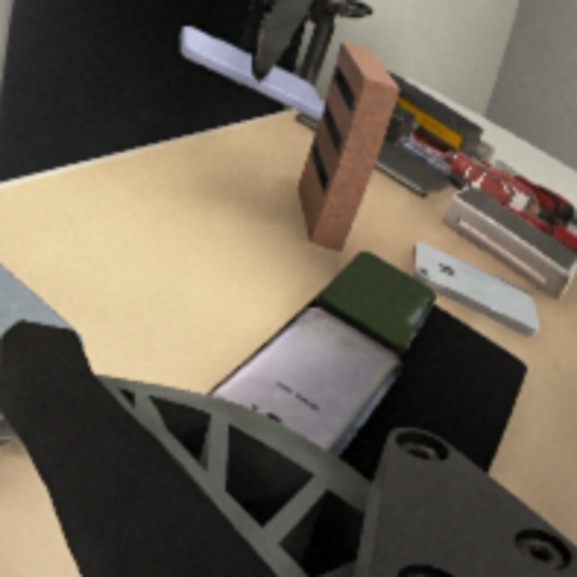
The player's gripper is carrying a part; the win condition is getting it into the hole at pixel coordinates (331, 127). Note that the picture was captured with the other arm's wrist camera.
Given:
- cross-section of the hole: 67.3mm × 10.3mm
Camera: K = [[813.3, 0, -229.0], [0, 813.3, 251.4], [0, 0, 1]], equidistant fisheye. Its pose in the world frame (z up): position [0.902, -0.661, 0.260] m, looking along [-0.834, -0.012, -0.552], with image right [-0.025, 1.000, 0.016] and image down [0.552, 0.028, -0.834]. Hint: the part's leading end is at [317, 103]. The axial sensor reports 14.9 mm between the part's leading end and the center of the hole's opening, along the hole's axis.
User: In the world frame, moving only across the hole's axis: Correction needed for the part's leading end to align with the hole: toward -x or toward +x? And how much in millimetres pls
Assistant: Hard to tell from this view: somewhere between 16 mm -x and 10 mm +x. I'd look again from closer, or from another side.
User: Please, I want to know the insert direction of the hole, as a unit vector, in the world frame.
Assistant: [0.43, 0.90, 0.00]
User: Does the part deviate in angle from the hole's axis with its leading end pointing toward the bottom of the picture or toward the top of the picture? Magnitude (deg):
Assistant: Down, 9.4°
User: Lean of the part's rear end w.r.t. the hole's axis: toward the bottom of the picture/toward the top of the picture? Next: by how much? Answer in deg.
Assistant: Up, 9.4°
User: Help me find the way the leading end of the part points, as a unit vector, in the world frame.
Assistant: [0.42, 0.89, -0.17]
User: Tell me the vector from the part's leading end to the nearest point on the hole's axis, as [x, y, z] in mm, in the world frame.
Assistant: [5.6, -2.6, -12.7]
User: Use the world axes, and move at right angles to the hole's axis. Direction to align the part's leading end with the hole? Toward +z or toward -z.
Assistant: -z
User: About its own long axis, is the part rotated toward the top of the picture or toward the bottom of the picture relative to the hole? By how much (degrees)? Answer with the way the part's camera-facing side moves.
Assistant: Up, 1.0°
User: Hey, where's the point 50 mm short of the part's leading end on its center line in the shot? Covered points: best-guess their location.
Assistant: [259, 74]
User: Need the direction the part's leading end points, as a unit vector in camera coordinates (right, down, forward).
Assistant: [0.88, 0.40, -0.27]
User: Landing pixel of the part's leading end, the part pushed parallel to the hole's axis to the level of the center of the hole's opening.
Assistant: [335, 108]
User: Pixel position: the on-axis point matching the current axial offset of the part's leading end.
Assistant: [314, 121]
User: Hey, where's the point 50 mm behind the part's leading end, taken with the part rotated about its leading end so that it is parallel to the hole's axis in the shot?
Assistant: [255, 85]
